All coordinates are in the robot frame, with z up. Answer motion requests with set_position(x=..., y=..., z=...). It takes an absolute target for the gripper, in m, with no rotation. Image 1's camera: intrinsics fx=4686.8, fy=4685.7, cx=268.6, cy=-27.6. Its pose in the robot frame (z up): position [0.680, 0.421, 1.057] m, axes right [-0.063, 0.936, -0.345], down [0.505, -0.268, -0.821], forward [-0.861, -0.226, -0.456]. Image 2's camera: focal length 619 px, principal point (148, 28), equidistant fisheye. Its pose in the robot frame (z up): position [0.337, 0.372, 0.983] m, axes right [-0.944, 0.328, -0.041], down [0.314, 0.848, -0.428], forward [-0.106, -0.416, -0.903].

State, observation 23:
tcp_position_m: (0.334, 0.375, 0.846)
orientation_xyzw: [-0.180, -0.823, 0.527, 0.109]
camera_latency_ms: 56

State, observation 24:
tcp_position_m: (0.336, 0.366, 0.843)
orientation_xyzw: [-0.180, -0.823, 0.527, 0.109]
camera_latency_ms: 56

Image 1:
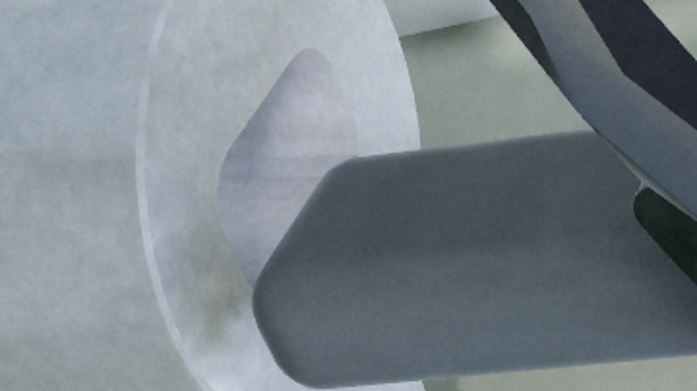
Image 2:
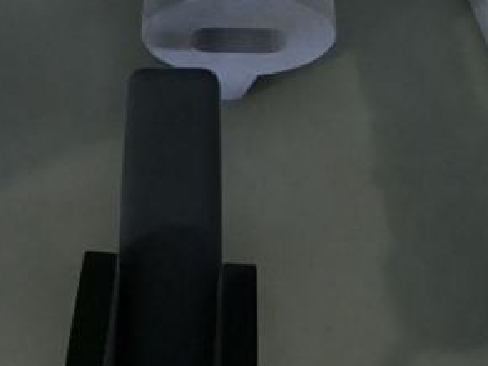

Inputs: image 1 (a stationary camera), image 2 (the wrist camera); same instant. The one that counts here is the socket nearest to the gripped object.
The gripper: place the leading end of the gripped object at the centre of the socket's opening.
set_position(x=0.317, y=0.364, z=0.843)
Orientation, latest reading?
[-0.180, -0.823, 0.527, 0.109]
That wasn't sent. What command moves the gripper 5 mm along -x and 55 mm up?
set_position(x=0.331, y=0.366, z=0.898)
